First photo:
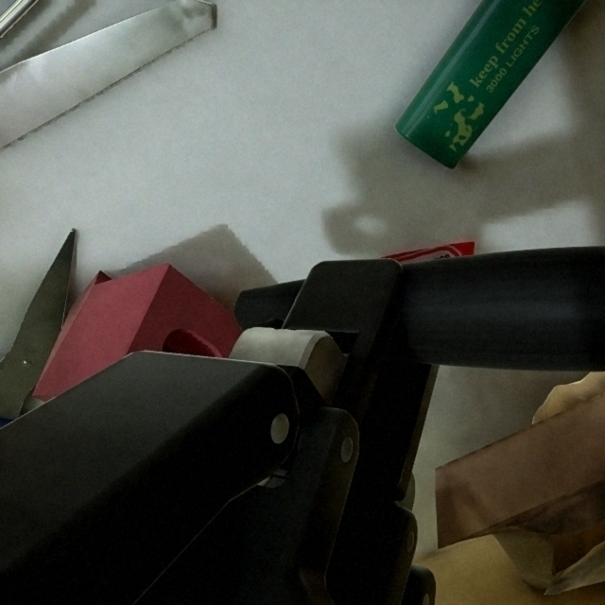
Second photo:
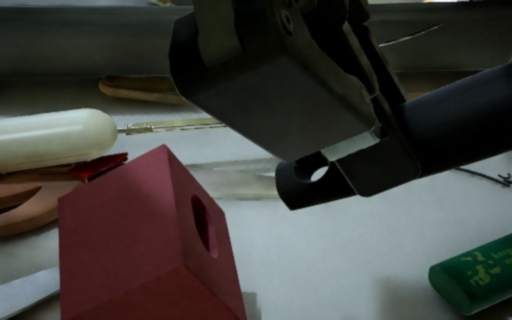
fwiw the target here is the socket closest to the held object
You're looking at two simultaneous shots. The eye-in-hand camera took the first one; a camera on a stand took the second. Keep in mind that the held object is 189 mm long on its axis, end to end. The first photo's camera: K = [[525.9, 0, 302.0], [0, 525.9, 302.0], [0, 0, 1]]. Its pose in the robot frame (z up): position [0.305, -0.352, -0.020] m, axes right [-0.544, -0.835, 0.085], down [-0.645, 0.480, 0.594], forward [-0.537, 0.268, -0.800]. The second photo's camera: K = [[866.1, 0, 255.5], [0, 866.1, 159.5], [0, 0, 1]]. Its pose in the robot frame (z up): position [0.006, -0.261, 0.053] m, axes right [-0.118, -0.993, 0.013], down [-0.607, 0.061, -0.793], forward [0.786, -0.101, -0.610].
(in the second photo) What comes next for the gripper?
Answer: Tilt the held object's tail end 6° up in the image and 7° farther from the camera, pivoting on its leading end. Shift the held object 10.3 mm closer to the camera. Then push it straight in.
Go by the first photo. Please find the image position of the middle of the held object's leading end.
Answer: (250, 318)
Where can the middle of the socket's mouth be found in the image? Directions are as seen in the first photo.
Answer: (195, 361)
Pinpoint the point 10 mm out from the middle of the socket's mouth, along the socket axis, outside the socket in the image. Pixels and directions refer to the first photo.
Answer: (217, 358)
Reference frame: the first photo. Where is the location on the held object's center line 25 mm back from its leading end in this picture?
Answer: (329, 316)
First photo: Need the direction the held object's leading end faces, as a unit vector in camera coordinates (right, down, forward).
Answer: [-0.85, 0.03, 0.53]
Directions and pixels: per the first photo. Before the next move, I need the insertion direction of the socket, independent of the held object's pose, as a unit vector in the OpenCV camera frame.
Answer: [-0.77, 0.14, 0.62]
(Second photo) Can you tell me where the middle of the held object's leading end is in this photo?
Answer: (281, 187)
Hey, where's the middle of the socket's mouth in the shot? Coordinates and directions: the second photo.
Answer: (204, 225)
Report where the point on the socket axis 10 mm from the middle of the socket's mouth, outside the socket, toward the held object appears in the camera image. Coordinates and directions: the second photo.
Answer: (230, 212)
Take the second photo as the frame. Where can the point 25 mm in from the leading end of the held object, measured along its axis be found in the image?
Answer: (348, 163)
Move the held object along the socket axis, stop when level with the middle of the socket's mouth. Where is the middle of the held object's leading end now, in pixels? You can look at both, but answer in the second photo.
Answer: (211, 221)
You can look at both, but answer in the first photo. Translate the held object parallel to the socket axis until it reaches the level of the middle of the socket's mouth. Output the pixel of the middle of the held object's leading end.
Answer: (187, 328)
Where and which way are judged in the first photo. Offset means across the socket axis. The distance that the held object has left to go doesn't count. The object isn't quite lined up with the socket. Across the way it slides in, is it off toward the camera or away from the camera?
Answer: toward
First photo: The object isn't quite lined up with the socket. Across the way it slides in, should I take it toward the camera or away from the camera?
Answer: away
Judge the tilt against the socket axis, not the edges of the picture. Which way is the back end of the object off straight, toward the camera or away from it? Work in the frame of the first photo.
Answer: Away from the camera, by 7°.
